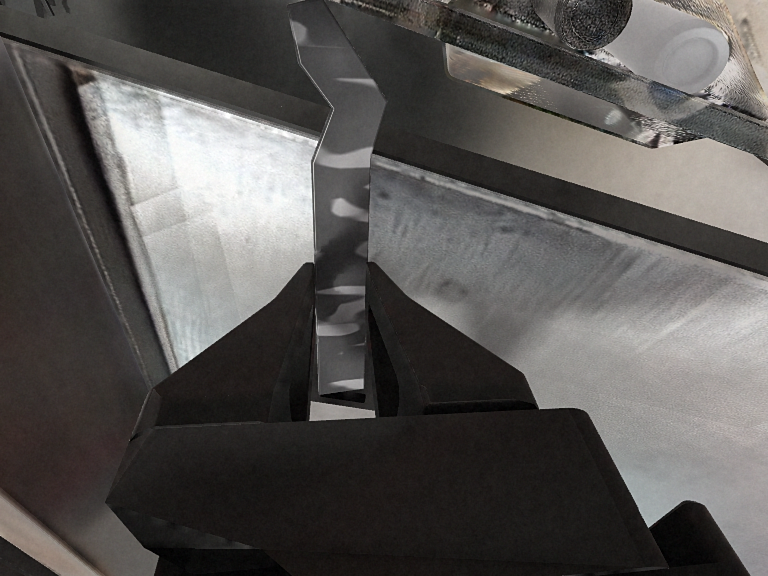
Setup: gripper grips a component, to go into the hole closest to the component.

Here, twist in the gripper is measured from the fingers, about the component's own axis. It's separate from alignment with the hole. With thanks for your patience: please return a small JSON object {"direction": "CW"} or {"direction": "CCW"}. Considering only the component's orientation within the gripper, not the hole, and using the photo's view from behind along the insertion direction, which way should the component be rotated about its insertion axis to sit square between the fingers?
{"direction": "CW"}
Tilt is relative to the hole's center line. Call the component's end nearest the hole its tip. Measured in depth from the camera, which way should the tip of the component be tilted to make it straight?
Away from the camera
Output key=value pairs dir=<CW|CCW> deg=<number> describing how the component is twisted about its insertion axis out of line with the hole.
dir=CCW deg=19
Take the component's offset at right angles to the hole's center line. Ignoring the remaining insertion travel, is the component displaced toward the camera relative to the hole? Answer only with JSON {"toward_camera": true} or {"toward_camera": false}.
{"toward_camera": false}
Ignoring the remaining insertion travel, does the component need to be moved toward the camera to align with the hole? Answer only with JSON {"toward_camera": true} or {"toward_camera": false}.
{"toward_camera": true}
